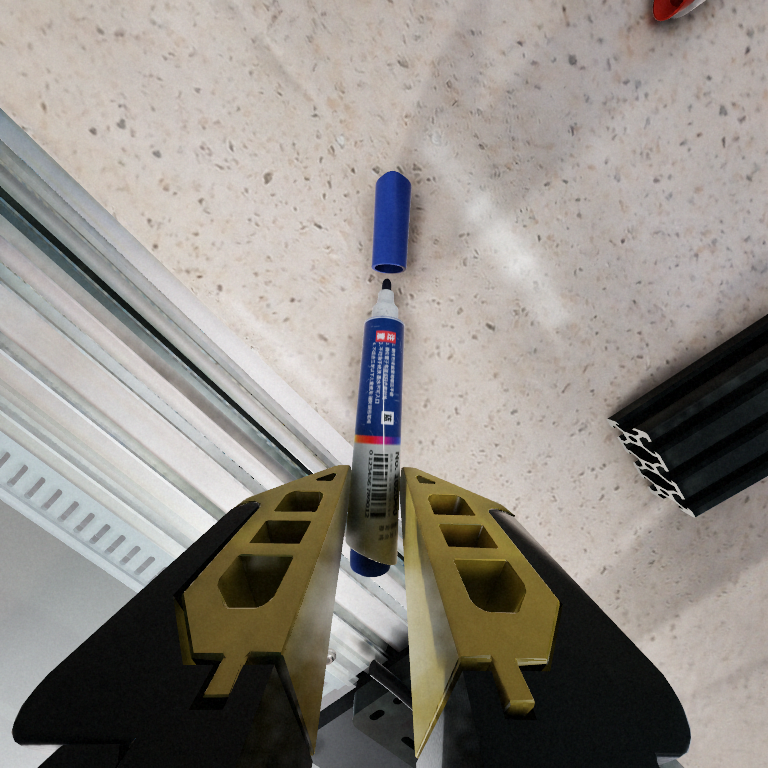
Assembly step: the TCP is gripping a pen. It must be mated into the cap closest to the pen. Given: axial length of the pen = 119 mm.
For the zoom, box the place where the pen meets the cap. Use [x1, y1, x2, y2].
[330, 240, 440, 350]
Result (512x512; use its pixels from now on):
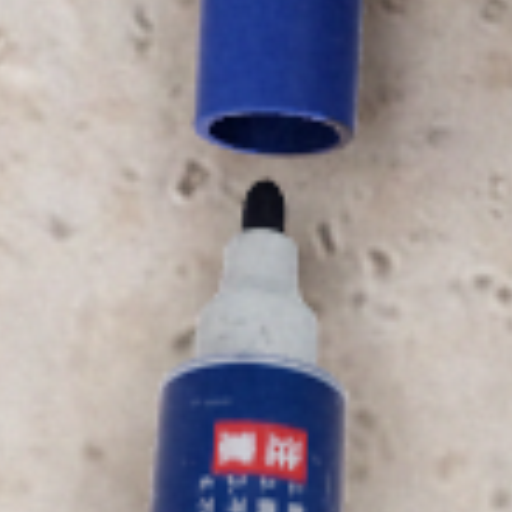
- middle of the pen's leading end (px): [265, 182]
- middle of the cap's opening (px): [274, 135]
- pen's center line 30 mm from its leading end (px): [249, 457]
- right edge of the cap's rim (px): [339, 138]
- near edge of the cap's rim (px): [275, 114]
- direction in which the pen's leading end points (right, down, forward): [0.05, -0.98, 0.20]
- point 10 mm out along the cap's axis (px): [268, 245]
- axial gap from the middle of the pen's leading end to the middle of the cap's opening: 2.7 mm
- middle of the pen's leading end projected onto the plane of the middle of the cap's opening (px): [267, 153]
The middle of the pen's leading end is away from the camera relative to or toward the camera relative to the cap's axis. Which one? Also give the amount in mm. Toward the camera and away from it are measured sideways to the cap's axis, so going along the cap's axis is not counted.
away, 6.4 mm
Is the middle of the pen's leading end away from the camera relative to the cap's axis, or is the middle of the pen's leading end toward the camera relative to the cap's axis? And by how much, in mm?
away, 6.4 mm
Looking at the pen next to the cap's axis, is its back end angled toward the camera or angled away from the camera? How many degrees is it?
toward, 23°
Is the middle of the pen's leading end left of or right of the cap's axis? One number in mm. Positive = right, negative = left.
-0.6
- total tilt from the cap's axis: 23°
